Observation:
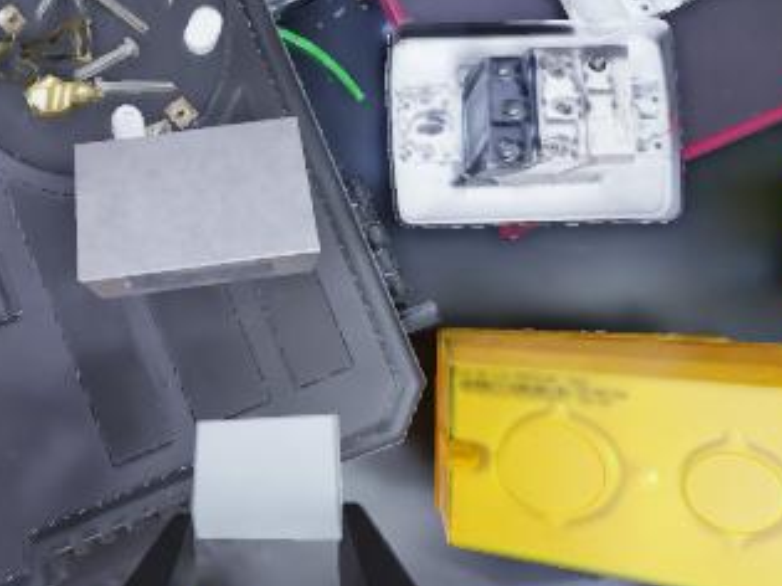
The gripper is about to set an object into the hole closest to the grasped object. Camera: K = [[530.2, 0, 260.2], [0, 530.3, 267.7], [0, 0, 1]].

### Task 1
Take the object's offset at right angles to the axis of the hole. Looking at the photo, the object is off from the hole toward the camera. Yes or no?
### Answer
Yes
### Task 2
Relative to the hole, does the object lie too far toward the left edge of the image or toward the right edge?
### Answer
It lies too far toward the right edge.
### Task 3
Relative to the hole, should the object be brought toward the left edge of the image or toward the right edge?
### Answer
It should be brought toward the left edge.
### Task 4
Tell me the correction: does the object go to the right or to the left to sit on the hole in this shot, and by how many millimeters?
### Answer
To the left, 9.7 millimeters
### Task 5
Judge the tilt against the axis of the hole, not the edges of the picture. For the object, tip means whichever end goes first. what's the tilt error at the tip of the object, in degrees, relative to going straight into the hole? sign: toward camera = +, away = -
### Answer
-8.5°
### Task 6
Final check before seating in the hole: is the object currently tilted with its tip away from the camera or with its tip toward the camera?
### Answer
It is tilted with its tip 8.5° away from the camera.
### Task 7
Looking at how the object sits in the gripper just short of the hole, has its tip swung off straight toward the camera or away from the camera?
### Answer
Its tip has swung 8.5° away from the camera.
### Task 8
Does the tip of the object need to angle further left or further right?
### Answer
Further left
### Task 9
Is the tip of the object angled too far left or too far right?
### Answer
Too far right
